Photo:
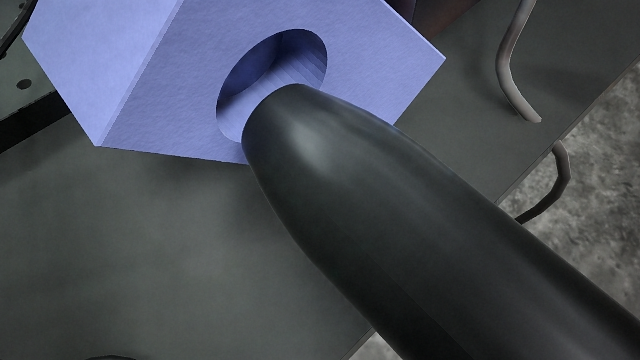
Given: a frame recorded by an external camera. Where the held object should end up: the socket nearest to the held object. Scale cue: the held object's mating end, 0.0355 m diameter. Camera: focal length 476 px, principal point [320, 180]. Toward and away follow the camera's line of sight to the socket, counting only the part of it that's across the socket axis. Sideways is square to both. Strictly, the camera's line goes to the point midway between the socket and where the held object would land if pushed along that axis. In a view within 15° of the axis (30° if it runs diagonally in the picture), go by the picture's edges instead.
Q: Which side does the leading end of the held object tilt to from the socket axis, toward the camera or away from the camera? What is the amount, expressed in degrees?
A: toward, 2°
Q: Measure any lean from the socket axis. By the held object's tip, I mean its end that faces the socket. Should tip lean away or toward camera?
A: away
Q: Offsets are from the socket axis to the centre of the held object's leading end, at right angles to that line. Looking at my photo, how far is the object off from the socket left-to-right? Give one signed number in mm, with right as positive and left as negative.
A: -6 mm
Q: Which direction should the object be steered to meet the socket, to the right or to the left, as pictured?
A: It should be steered to the right.
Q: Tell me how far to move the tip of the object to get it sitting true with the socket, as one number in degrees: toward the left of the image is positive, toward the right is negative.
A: -3°
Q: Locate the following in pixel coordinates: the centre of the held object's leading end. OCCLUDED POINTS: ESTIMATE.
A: [275, 119]
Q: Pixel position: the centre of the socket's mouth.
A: [274, 90]
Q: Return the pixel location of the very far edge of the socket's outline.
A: [299, 116]
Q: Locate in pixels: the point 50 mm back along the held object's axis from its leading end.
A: [411, 245]
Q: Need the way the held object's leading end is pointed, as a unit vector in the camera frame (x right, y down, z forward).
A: [-0.67, -0.64, 0.39]
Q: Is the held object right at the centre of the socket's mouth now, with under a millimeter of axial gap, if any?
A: no
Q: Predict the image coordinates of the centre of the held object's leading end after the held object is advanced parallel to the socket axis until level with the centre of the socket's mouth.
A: [259, 102]
